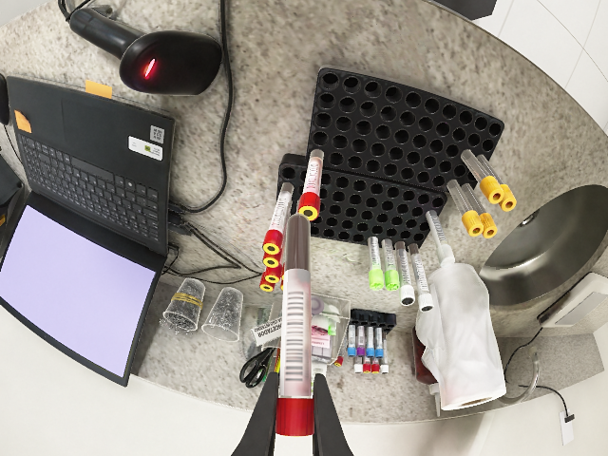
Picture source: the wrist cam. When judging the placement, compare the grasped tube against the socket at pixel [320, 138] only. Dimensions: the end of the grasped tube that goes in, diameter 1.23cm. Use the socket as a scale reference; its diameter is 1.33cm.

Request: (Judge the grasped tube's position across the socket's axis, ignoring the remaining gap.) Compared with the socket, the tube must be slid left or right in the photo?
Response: Right

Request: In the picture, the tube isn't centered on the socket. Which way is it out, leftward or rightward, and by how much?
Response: Leftward, 5.8 mm

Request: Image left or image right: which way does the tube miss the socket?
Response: Image left

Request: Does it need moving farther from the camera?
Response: Yes.

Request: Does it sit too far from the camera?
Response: No.

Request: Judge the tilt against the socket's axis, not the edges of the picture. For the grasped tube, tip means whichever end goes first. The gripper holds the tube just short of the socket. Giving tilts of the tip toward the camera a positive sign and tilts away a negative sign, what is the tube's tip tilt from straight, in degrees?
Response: +10°

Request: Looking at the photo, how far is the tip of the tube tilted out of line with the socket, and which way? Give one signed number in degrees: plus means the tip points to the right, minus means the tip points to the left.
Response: -7°

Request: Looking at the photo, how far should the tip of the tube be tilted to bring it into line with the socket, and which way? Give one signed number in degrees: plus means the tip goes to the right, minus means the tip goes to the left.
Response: 7°

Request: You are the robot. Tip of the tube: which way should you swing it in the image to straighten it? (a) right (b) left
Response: a
